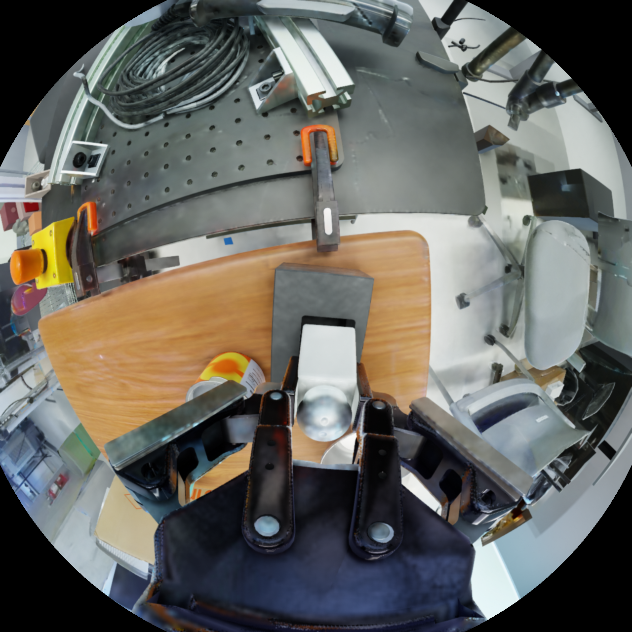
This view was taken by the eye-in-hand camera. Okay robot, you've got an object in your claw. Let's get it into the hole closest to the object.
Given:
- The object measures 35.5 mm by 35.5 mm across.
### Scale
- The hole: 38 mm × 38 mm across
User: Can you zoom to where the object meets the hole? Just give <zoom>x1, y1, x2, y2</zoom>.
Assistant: <zoom>210, 250, 410, 450</zoom>
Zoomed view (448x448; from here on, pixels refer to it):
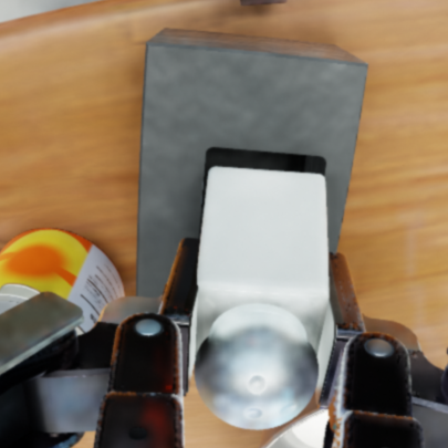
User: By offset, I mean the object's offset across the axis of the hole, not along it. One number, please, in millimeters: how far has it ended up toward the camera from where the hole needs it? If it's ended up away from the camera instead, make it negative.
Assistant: -3 mm
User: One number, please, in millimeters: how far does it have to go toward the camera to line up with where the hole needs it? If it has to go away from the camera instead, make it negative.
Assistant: +3 mm
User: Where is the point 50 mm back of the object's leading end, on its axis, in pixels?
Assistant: [258, 321]
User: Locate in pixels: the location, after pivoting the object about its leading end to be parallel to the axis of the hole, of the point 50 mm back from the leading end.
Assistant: [277, 310]
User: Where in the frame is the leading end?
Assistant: [263, 220]
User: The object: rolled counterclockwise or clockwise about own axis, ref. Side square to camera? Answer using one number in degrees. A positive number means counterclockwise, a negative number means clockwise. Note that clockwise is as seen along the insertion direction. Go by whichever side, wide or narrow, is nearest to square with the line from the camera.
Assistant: -2.1
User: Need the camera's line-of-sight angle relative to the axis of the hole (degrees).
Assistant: 24.1°
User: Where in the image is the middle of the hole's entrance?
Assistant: [260, 208]
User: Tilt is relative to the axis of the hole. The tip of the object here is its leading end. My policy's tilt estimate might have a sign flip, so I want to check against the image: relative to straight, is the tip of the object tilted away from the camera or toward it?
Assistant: The tip is tilted toward the camera.
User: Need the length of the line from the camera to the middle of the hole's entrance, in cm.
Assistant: 17.3 cm
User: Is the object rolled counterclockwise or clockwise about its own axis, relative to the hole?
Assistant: counterclockwise
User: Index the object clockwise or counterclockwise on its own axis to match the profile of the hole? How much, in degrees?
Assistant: clockwise, 2.5°
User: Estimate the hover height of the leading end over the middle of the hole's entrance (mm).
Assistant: 4 mm
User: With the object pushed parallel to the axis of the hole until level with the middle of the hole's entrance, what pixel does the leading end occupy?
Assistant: [262, 215]
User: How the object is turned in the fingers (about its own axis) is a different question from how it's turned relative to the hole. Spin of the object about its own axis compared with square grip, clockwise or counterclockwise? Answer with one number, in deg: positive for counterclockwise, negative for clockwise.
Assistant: 1.7
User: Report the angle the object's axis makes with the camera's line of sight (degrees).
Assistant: 28.7°
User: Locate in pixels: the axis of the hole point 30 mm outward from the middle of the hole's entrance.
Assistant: [267, 252]
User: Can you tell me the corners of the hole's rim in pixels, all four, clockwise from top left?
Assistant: [205, 146], [327, 156], [309, 263], [197, 255]
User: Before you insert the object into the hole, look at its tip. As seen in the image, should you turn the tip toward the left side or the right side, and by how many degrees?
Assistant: The left side, 5.5 degrees
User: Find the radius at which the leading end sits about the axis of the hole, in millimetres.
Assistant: 3 mm
